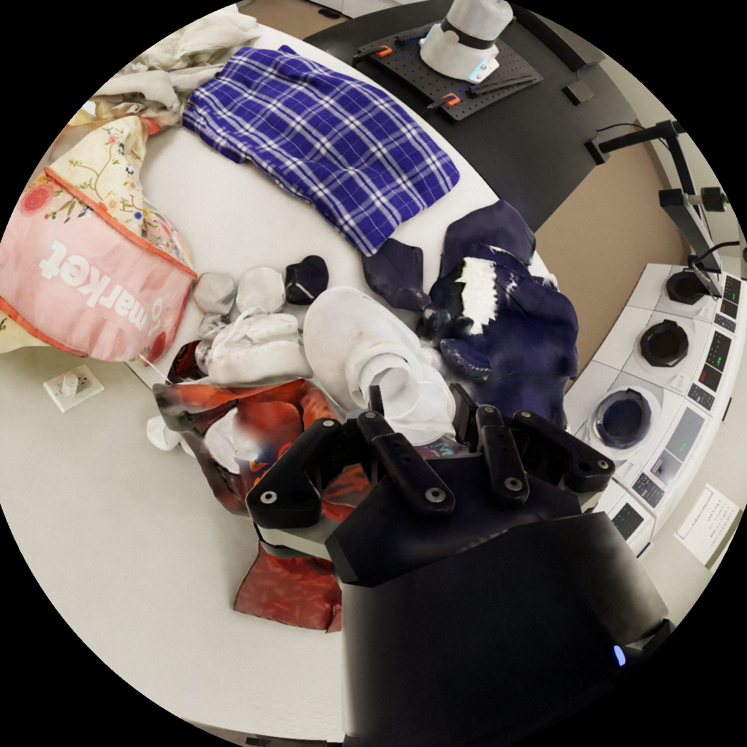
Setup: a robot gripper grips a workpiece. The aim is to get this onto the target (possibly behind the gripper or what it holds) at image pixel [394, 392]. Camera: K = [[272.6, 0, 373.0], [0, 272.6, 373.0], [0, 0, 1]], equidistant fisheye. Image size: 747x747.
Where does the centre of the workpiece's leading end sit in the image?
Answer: (412, 395)
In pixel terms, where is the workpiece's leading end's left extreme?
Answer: (376, 395)
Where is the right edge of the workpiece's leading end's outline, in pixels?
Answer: (446, 394)
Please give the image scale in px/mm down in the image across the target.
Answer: 1.4
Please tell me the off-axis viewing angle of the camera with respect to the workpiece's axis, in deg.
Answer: 27.8
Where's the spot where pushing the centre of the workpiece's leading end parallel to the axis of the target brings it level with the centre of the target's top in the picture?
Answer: (408, 391)
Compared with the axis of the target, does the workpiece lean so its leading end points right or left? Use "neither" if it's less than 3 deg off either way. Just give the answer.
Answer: right
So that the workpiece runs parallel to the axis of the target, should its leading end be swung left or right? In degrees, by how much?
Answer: 6.3 deg left
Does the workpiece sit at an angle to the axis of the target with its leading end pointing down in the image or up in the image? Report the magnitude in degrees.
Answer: 4.0 deg up
